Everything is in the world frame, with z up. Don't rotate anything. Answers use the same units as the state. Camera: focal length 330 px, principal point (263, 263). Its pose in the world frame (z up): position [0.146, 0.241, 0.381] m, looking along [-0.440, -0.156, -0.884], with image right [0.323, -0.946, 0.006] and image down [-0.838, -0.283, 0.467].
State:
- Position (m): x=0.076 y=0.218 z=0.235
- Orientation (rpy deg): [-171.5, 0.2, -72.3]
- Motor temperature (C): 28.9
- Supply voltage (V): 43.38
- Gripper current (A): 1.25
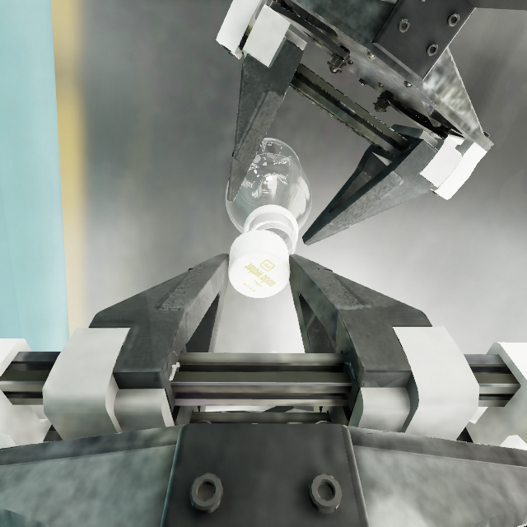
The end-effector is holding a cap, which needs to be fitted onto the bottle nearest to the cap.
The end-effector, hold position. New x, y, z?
x=0.076 y=0.218 z=0.235

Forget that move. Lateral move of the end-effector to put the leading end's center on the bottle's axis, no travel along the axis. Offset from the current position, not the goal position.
x=0.005 y=-0.006 z=0.000
